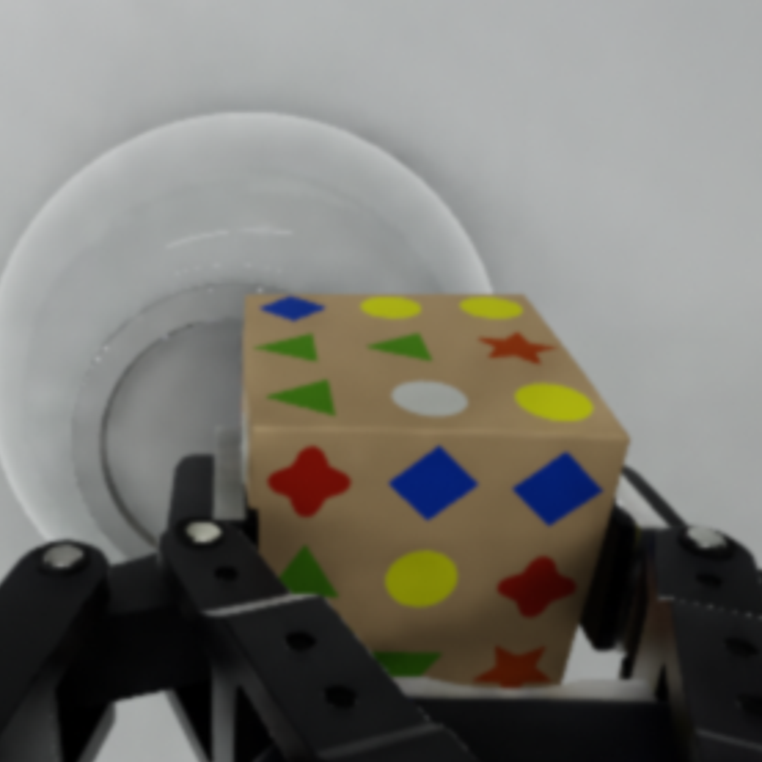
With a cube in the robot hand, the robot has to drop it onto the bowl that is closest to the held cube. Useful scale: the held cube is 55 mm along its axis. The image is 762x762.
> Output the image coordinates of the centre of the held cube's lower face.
(371, 413)
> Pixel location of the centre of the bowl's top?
(234, 451)
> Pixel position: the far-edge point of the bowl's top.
(258, 599)
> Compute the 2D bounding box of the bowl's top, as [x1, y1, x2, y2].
[69, 287, 402, 599]
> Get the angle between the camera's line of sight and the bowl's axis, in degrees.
19.0°
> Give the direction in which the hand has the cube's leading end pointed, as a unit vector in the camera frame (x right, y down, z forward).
[0.03, -0.50, 0.87]
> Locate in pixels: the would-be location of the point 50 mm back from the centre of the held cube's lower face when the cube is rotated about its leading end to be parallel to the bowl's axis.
(409, 505)
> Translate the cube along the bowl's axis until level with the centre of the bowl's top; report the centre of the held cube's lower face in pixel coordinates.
(367, 405)
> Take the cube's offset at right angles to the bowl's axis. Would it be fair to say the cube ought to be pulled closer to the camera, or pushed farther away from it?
pushed
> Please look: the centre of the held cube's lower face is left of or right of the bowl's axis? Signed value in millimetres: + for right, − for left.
+30.1
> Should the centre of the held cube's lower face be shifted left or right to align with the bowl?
left
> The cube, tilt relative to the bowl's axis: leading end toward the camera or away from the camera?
toward
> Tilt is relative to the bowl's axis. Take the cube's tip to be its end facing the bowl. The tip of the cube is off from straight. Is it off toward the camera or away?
toward
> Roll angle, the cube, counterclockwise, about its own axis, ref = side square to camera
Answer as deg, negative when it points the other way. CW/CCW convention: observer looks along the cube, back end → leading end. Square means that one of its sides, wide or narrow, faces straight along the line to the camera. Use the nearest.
-19.0
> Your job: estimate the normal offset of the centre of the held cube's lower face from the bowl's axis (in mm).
30.8 mm
